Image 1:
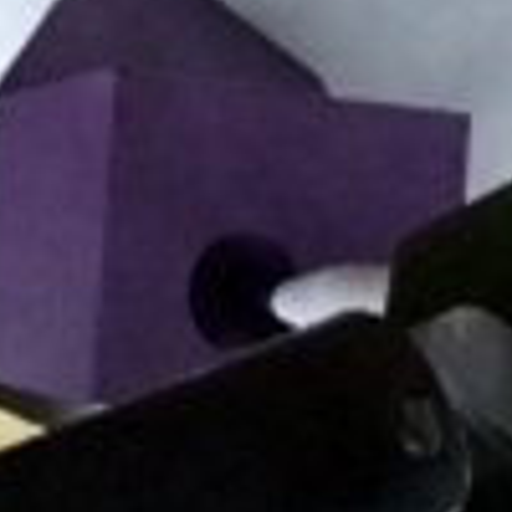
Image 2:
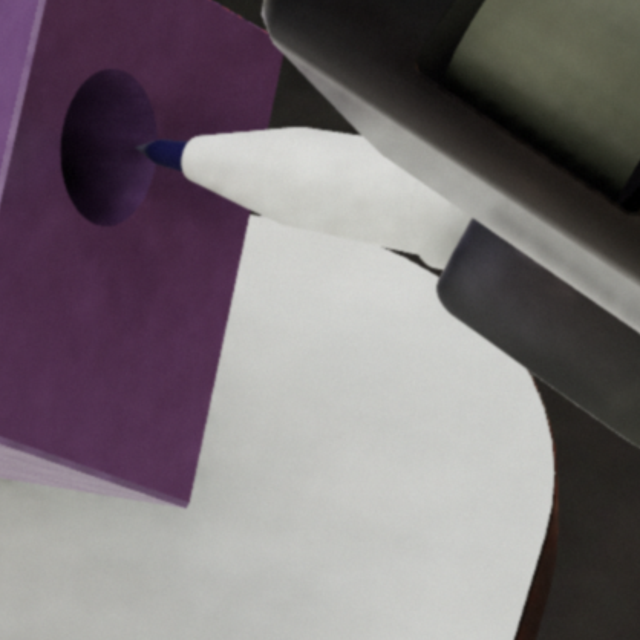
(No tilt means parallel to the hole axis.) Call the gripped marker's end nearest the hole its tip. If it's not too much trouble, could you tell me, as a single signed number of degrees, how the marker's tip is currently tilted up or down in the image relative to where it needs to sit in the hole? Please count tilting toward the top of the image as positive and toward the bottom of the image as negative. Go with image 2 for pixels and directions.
+6°
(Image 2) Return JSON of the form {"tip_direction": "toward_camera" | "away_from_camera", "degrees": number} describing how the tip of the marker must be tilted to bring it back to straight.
{"tip_direction": "toward_camera", "degrees": 2}
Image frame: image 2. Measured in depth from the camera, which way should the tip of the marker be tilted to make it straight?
Toward the camera
